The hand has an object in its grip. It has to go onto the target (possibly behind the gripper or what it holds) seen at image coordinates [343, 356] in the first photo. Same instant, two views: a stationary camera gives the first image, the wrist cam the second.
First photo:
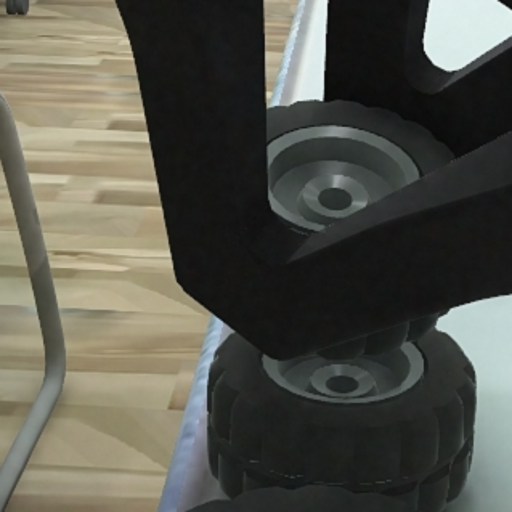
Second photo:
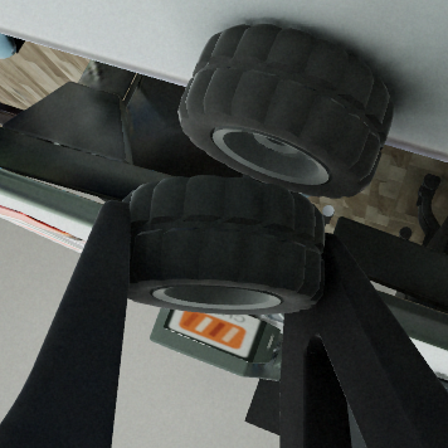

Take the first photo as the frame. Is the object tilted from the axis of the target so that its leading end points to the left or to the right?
Left
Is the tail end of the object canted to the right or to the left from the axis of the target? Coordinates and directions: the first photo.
Right
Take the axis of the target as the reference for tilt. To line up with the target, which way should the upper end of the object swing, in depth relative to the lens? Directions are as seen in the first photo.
Away from the lens
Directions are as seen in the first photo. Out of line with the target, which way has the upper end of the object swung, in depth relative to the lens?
Toward the lens
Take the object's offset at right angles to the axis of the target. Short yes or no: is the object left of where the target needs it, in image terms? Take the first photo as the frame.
Yes
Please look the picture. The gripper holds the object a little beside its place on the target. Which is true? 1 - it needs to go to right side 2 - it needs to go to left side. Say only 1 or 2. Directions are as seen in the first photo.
1
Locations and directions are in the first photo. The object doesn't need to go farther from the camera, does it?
No, it doesn't.
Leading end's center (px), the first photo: x=327, y=269
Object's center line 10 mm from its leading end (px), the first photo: x=334, y=202
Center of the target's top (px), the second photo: x=269, y=161
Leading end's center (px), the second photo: x=223, y=208
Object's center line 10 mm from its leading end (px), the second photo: x=218, y=274
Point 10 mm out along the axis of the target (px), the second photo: x=245, y=223
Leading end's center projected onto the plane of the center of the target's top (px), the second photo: x=243, y=157
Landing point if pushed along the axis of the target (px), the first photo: x=324, y=336
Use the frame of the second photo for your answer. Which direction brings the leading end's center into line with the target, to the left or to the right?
Right
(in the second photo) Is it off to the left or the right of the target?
left
